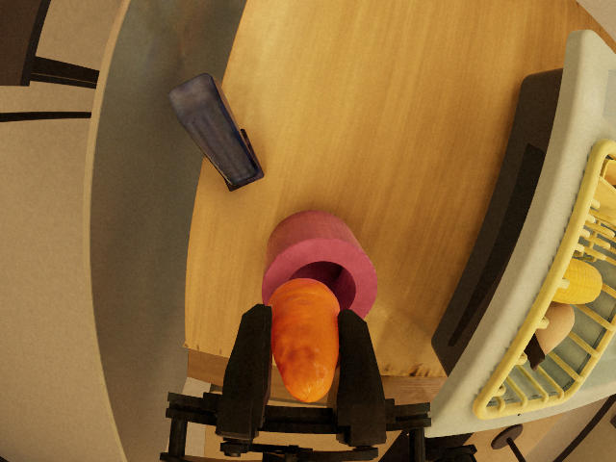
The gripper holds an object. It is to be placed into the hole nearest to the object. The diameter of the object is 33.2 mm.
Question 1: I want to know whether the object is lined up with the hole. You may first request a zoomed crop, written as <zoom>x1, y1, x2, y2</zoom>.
<zoom>170, 220, 410, 460</zoom>
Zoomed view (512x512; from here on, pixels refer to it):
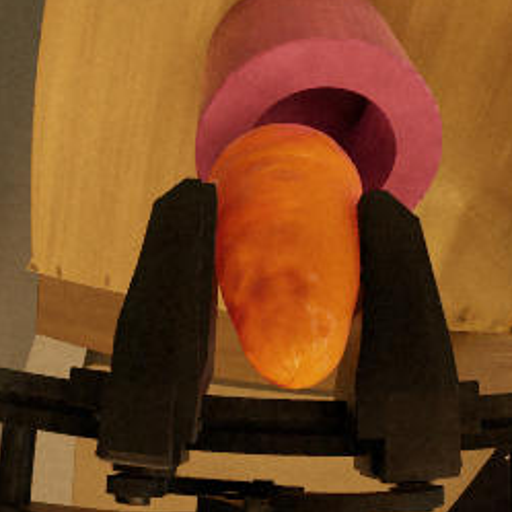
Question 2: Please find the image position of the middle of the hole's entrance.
[321, 156]
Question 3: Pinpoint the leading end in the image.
[282, 186]
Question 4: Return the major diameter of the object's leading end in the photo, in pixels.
143 px
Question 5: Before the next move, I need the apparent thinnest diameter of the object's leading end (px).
124 px
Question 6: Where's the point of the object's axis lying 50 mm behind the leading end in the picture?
[294, 337]
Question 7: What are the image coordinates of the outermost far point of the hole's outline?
[331, 217]
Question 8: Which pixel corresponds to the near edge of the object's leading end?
[270, 121]
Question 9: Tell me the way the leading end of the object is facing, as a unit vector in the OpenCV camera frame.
[-0.05, -0.25, 0.97]
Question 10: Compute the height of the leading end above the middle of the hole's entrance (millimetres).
11 mm
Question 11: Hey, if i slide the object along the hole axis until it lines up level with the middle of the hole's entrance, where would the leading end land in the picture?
[279, 160]
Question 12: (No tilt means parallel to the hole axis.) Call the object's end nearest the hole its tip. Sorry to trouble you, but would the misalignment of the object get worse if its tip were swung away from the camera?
Yes
